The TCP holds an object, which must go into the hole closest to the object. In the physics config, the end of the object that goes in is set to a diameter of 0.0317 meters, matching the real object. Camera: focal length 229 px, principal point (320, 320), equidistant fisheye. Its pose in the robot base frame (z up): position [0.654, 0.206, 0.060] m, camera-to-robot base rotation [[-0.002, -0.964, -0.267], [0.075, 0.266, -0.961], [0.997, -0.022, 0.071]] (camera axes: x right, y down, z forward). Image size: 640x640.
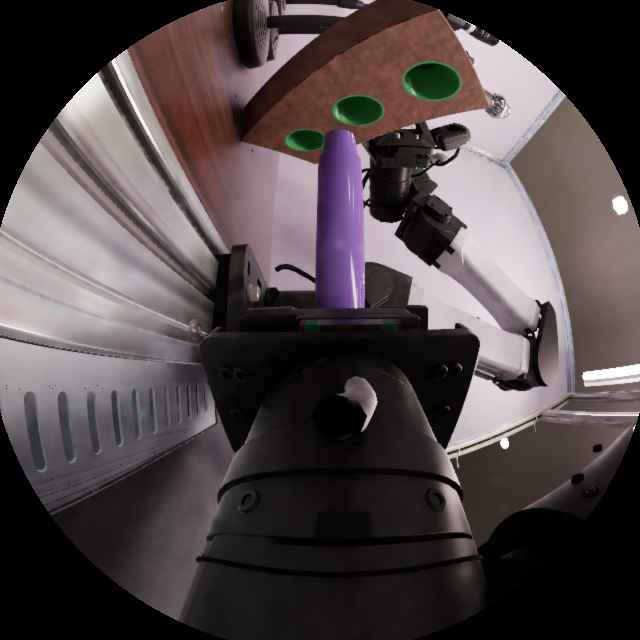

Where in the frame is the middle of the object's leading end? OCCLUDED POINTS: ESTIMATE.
(339, 137)
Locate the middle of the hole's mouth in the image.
(358, 111)
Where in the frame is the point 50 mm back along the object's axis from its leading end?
(340, 191)
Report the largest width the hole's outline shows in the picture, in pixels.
49 px
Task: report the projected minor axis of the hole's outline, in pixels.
28 px
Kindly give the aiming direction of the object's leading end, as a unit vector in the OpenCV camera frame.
[0.01, -0.99, -0.16]
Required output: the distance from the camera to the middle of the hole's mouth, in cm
20.3 cm
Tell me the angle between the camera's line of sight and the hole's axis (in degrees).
48.3°
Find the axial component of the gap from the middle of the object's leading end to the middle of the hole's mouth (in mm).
21.4 mm
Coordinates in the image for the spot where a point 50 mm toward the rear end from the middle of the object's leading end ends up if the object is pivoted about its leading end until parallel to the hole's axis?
(341, 192)
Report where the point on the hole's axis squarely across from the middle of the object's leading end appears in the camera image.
(360, 130)
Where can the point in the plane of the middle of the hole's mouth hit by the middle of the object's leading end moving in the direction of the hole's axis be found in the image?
(338, 117)
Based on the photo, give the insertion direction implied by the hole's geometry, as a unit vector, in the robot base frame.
[1.00, -0.09, 0.00]
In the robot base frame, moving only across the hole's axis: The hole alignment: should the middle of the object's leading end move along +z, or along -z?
+z
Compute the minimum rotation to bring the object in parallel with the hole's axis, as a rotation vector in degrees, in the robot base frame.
[0, 1, 1]
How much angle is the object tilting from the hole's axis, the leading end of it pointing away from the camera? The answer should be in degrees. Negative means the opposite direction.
1.3
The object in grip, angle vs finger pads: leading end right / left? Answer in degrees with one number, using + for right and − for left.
2.0
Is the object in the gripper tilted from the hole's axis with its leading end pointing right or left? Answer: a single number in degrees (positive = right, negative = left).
0.8
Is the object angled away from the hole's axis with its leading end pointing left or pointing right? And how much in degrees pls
right, 0.8°
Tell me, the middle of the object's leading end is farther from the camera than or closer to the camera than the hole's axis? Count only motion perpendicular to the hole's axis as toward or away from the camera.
farther
